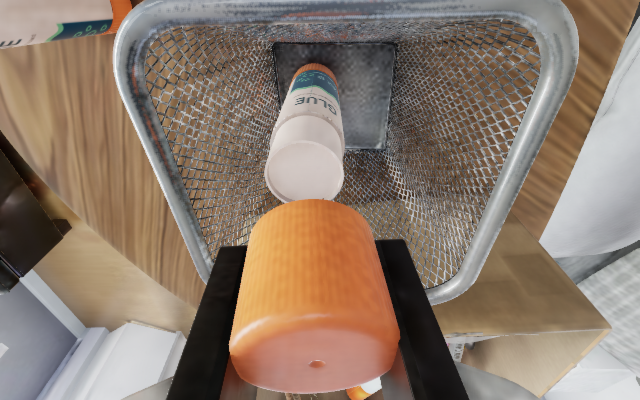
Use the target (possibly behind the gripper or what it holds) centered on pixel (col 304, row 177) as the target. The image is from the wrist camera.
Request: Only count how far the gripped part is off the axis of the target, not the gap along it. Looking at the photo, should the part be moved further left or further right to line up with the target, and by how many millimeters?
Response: Further left, 3.4 mm

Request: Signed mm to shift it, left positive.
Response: 3.4 mm

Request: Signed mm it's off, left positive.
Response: -3.4 mm

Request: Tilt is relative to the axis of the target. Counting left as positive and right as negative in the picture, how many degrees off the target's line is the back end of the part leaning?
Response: -4°

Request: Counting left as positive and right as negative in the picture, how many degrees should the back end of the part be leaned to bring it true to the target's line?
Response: 4°

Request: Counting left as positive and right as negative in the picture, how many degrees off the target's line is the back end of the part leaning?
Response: -4°

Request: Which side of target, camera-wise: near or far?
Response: Far.

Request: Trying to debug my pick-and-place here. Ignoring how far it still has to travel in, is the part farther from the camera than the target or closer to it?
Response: Farther

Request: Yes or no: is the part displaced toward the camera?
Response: No
